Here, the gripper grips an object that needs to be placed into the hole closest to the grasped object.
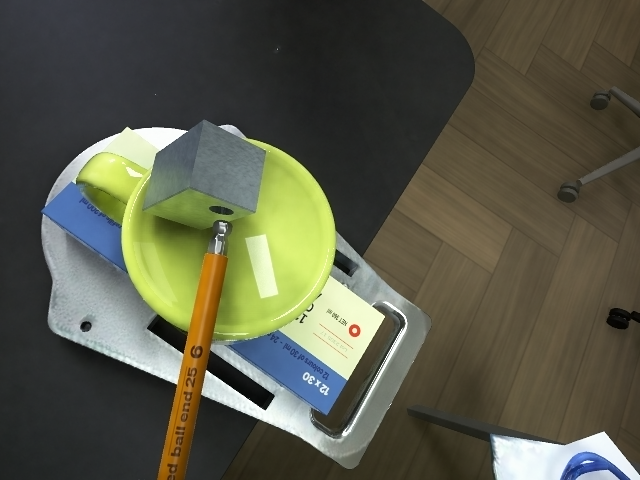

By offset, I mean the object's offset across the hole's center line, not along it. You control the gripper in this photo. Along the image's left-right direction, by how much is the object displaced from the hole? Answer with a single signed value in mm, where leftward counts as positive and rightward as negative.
-1.5 mm
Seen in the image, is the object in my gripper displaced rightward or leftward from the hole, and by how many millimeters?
Rightward, 1.5 mm
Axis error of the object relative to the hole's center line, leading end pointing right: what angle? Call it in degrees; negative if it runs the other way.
0.9
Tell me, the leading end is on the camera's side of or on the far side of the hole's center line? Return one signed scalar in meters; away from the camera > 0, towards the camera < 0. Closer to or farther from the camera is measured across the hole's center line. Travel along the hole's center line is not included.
0.0006
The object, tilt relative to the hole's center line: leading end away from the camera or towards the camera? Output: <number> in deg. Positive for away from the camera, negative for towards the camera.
-4.4
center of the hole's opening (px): (221, 210)
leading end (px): (223, 221)
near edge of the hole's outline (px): (222, 206)
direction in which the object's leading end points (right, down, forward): [0.15, -0.97, 0.21]
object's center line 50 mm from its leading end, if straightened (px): (193, 378)
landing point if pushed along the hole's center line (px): (225, 211)
